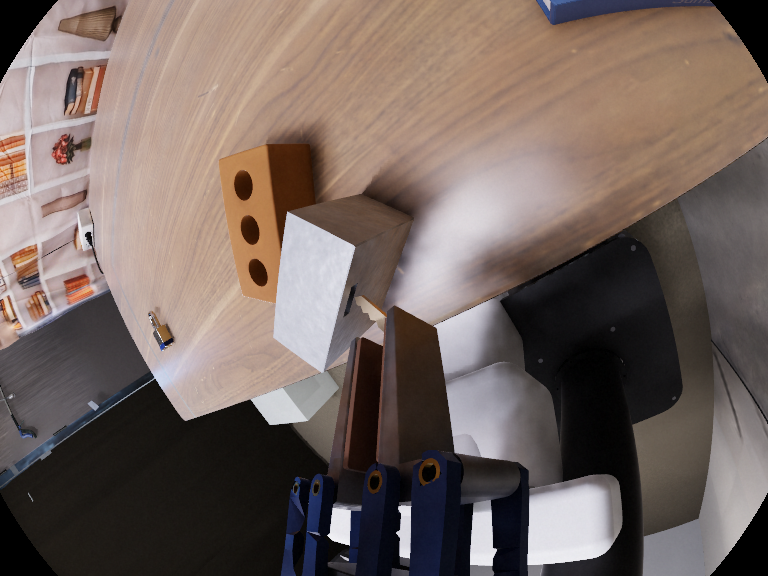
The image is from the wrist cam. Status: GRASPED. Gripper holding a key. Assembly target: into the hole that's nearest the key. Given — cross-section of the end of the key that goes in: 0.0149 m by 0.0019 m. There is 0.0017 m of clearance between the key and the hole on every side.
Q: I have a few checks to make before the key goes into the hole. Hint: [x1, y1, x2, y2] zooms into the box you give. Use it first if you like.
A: [300, 240, 400, 340]
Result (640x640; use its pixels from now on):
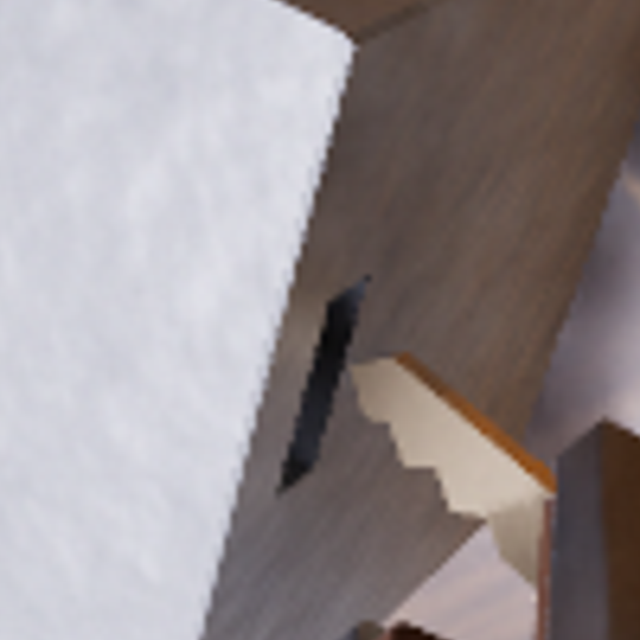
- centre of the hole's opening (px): [321, 389]
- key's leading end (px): [357, 360]
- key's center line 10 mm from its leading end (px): [453, 446]
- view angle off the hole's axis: 71°
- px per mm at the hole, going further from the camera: 4.6
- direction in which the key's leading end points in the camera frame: [-0.71, -0.59, 0.39]
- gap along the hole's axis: 1.3 mm
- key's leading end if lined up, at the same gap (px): [336, 398]
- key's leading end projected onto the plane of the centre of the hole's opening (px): [342, 351]
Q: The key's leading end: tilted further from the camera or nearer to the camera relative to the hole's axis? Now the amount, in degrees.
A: 7° further
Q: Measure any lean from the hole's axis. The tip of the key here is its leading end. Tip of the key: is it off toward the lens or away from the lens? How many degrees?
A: Away from the lens, 7°
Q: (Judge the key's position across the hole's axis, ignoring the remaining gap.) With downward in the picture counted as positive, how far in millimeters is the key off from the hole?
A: -3.1 mm
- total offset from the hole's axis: 3.1 mm
